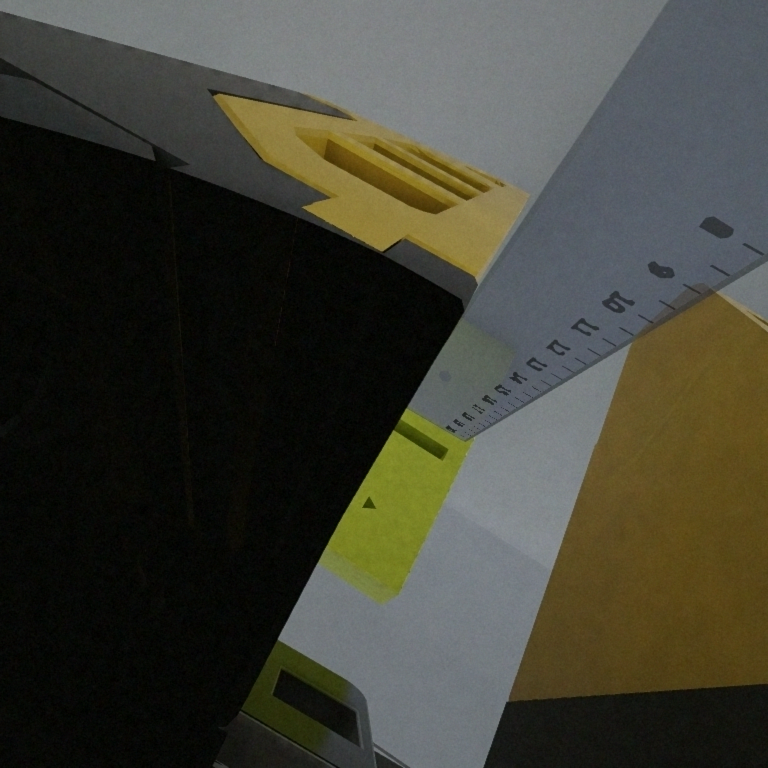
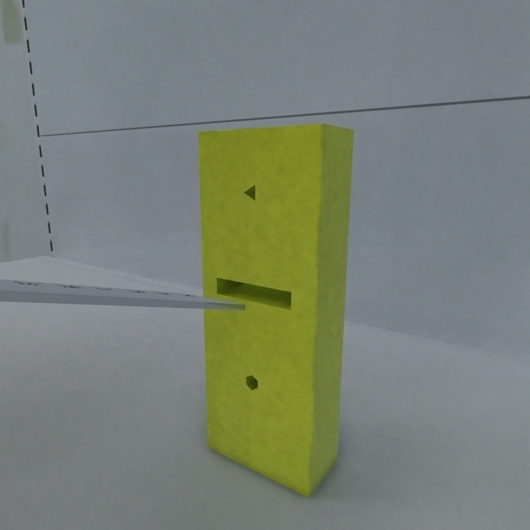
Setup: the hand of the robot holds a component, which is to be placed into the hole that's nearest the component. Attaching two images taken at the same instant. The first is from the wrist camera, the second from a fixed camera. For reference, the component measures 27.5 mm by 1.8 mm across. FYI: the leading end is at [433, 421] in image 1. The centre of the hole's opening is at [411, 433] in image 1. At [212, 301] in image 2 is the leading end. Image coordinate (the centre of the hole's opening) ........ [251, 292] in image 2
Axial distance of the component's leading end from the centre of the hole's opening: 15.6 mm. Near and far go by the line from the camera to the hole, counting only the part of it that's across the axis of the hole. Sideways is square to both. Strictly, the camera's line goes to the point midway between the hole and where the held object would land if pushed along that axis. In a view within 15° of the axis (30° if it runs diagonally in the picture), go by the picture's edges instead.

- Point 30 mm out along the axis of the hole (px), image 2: [190, 317]
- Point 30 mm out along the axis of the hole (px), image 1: [437, 395]
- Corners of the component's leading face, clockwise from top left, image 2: [182, 293], [246, 304], [245, 310], [181, 298]
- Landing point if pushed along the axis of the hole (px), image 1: [420, 439]
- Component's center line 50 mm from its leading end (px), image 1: [476, 381]
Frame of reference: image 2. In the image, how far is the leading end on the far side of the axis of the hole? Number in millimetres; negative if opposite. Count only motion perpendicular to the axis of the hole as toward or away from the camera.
3.7
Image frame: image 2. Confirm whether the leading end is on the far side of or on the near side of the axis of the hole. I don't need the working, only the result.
Far side
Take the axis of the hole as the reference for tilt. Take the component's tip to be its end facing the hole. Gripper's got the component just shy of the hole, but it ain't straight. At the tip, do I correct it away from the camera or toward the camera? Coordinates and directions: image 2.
Toward
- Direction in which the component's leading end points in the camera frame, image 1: [-0.13, 0.29, 0.95]
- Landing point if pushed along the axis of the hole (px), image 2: [241, 290]
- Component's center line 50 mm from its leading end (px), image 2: [63, 292]
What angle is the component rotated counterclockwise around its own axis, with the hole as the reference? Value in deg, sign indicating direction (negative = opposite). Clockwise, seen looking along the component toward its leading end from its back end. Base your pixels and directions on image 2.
3
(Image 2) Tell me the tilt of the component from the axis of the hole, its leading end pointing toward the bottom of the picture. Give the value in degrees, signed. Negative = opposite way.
16
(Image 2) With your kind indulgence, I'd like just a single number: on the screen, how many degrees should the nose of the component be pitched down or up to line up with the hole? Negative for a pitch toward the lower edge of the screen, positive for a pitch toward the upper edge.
+16°
